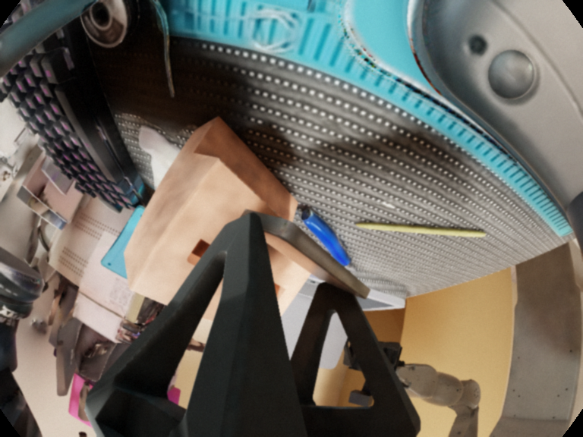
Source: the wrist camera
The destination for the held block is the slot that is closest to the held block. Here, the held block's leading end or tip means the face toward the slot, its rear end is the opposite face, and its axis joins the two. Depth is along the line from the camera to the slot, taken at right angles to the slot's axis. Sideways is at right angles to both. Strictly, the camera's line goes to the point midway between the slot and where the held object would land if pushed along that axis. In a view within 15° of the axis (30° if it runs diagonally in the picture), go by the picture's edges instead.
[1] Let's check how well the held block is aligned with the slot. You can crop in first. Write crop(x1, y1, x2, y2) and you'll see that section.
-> crop(120, 80, 400, 360)
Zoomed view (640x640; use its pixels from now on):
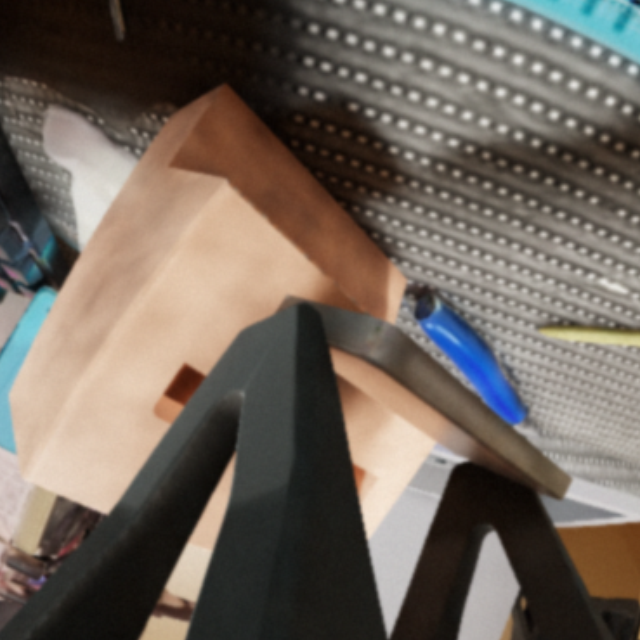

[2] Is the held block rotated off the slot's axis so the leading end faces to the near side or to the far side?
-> far side

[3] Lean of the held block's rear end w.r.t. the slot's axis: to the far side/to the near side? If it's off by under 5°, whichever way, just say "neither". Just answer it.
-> near side

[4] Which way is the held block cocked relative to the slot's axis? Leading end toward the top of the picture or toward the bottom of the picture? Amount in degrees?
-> 5.3° down

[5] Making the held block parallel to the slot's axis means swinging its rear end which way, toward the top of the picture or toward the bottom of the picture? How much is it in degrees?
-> 5.3° down

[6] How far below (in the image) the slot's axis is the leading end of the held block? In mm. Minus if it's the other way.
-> -21.3

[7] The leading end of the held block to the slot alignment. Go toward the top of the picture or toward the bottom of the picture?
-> down

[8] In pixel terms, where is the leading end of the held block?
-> (378, 388)

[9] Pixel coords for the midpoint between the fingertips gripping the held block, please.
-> (402, 404)

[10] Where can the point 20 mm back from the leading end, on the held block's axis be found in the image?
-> (456, 419)

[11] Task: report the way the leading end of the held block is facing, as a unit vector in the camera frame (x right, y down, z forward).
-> [-0.63, -0.15, 0.76]

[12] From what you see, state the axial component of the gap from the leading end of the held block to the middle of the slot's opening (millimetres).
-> 13.6

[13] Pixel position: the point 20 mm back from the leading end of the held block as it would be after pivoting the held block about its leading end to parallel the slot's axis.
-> (456, 435)

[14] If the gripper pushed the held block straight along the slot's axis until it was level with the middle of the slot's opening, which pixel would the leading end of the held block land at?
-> (336, 362)

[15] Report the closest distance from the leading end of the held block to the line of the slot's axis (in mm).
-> 21.7
